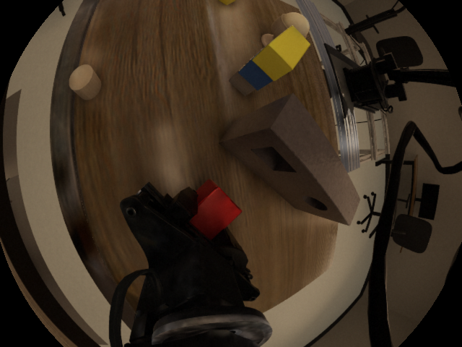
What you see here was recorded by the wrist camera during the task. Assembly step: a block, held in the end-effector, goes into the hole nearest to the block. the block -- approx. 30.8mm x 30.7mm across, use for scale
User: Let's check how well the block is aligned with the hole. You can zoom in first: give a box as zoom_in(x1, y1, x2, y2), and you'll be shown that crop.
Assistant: zoom_in(150, 90, 340, 280)
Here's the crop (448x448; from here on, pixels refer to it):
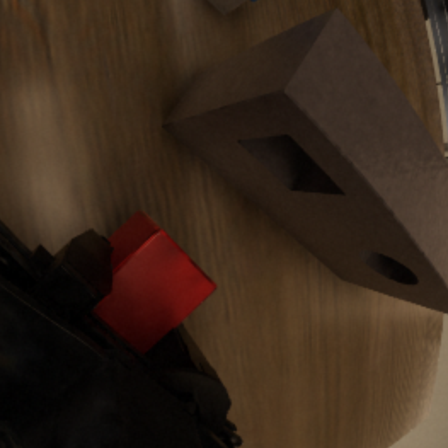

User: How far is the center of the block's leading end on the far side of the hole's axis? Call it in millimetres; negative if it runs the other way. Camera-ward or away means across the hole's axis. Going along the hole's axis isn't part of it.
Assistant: 10.3

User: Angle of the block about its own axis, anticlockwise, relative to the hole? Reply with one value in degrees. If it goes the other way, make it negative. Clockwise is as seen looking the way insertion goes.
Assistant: -1

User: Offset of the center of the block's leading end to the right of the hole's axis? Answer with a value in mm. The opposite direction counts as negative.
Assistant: -18.2

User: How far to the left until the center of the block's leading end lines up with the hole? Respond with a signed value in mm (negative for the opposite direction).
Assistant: -18.2

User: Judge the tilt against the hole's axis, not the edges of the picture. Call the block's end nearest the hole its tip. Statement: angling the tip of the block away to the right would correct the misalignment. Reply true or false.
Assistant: false

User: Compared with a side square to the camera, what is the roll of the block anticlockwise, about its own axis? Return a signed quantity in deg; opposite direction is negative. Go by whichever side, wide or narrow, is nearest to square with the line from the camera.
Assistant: -24
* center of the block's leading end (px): (177, 245)
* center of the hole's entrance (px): (289, 166)
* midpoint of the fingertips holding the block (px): (116, 297)
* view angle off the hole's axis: 68 degrees
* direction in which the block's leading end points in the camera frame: [0.72, -0.68, 0.13]
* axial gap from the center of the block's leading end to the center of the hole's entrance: 43.8 mm
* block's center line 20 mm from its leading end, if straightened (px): (146, 291)
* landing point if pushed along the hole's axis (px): (242, 148)
